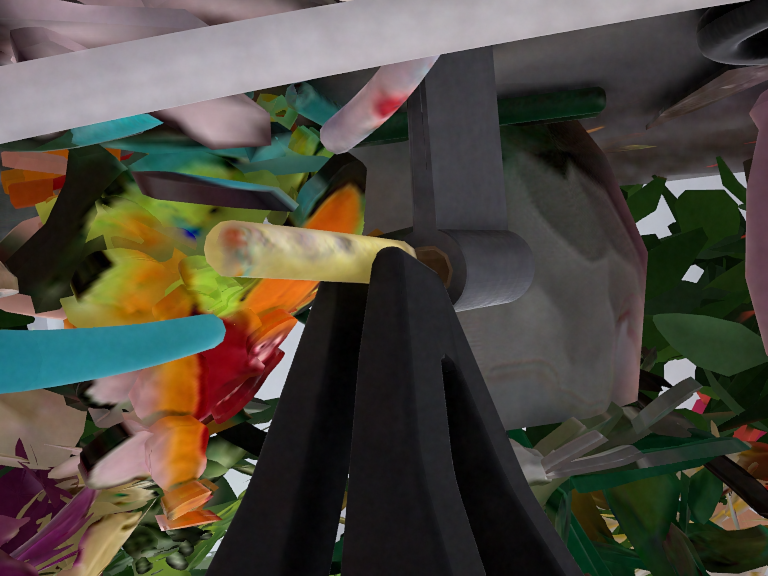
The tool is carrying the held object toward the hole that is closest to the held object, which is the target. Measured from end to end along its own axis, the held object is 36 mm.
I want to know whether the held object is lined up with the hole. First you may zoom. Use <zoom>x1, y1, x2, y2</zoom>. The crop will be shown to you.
<zoom>180, 140, 500, 460</zoom>
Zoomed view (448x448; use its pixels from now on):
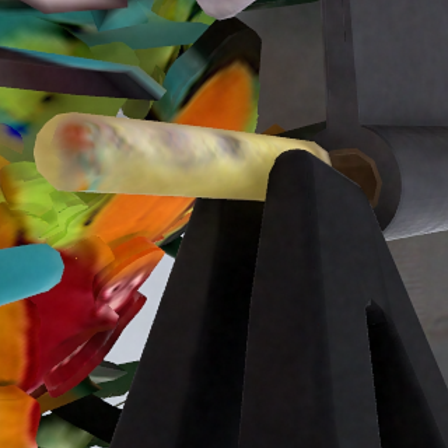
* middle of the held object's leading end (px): (317, 173)
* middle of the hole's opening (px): (345, 185)
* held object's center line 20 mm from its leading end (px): (186, 162)
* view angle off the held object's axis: 36°
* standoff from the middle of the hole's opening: 12.7 mm
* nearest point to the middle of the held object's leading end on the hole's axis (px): (290, 189)
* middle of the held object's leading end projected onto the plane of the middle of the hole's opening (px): (370, 170)
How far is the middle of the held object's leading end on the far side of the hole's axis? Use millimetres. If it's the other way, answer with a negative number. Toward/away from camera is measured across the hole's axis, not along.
-3.2
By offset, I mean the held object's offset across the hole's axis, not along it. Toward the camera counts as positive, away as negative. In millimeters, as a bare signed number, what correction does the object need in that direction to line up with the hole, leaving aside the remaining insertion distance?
-3.2
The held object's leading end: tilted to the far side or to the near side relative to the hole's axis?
near side
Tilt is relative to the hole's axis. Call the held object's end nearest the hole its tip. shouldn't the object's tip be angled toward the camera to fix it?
no
